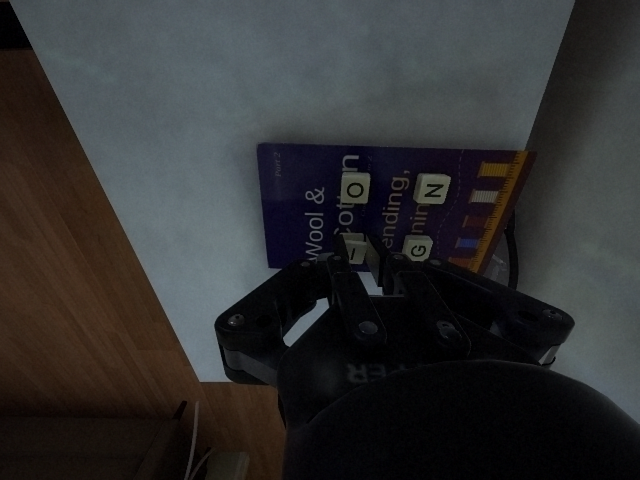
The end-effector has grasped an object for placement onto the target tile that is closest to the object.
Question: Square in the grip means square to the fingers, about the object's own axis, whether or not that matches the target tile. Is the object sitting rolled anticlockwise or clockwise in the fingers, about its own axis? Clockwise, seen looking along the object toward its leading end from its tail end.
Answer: Clockwise
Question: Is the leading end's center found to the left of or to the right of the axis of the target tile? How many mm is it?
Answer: 0.1 mm left
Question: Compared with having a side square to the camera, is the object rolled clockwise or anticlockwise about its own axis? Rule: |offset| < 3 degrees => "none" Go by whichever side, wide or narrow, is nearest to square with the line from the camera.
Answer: Clockwise
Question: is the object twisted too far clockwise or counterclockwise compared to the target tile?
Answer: clockwise
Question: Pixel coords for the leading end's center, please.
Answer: (352, 250)
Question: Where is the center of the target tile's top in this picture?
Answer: (351, 245)
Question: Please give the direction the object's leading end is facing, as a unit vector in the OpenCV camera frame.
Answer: [-0.02, -0.55, 0.83]
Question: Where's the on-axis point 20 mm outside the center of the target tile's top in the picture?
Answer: (353, 259)
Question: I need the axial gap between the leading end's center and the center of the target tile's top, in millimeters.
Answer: 8.3
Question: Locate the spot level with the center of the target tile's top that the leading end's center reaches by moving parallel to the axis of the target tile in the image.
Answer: (350, 245)
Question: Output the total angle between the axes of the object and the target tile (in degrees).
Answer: 6
